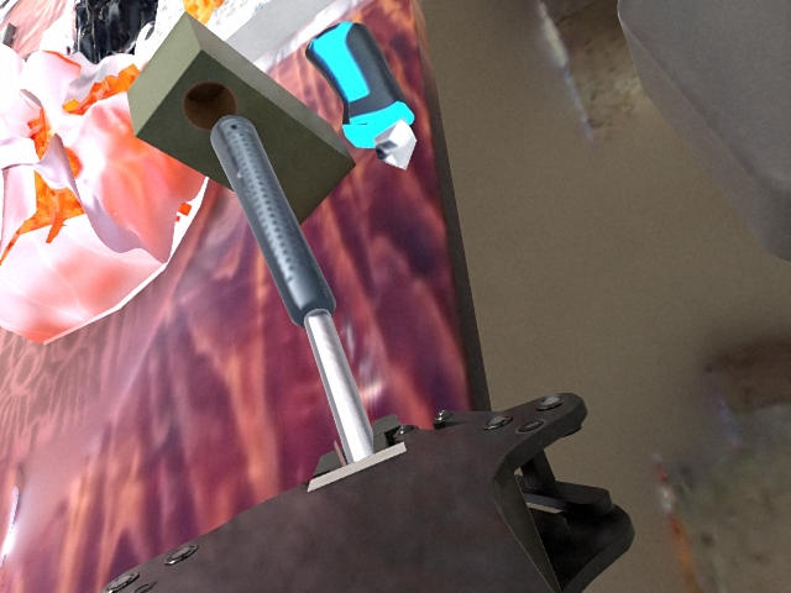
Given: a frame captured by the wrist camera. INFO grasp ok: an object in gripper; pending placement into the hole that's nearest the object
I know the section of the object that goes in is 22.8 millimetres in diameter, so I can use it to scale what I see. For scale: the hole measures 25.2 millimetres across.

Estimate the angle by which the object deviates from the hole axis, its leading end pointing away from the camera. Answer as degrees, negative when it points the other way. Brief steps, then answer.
Leading end at (229, 127)
50 mm back along its center line: (250, 179)
If it were straight, that would be at (251, 181)
The difference has a component of 1.8 px toward the camera
At about 1.85 px/mm, that's 1.8 / 1.85 = 1.0 mm
Its tail end leans asin(1.0 / 50) = 1° that way, so its leading end points away from the camera
=> 1
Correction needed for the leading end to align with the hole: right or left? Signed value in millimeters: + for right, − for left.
-5.2
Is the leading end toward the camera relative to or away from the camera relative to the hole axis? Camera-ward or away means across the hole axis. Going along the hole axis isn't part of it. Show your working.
Leading end at (229, 127), hole at (210, 106)
Gap along the axis ≈ 3.3 mm
Pushed straight in, it lands at (228, 124)
Its miss has a component of 22.7 px away from the camera
Scale that way ≈ 1.86 px/mm
Offset = 22.7 / 1.86 = 12.2 mm
=> away
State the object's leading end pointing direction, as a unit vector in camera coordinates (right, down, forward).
[-0.38, -0.67, 0.64]
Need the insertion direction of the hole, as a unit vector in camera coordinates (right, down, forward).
[-0.38, -0.68, 0.62]
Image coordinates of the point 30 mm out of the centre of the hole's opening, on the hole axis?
(221, 136)
